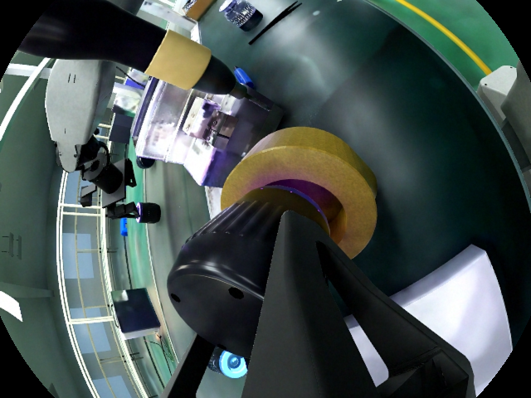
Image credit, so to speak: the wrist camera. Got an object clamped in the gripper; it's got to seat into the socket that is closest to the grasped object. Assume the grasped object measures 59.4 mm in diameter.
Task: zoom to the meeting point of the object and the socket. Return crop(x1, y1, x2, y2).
crop(110, 88, 420, 398)
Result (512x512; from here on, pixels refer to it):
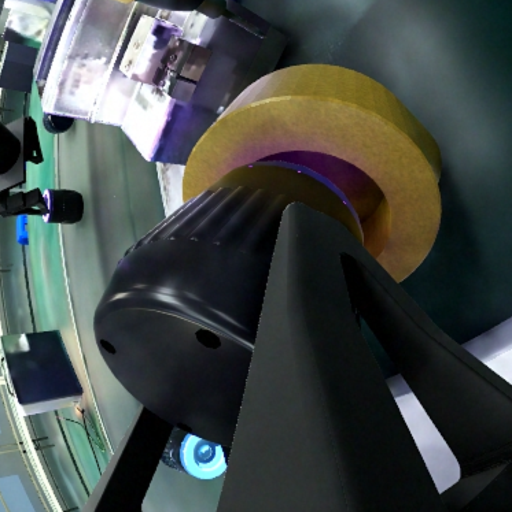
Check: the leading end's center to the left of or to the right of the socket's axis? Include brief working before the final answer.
Leading end at [278, 239], socket at [306, 225]
Gap along the axis ≈ 7.7 mm
Pushed straight in, it lands at [283, 225]
Its miss has a component of 22.3 px left
Scale that way ≈ 2.8 px/mm
Offset = 22.3 / 2.8 = 8.0 mm
Final answer: left
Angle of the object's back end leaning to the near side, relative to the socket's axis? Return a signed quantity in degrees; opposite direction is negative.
12
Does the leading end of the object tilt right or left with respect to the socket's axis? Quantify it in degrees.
right, 5°
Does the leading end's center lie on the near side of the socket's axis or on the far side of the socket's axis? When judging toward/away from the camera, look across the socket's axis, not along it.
far side
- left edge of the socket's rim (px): [225, 205]
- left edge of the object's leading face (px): [203, 215]
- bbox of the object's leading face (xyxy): [203, 159, 363, 303]
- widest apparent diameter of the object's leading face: 165 px
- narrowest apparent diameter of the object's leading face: 139 px
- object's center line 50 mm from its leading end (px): [220, 347]
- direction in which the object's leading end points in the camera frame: [0.31, -0.35, 0.89]
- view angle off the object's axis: 34°
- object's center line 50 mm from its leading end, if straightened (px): [235, 374]
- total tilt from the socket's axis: 13°
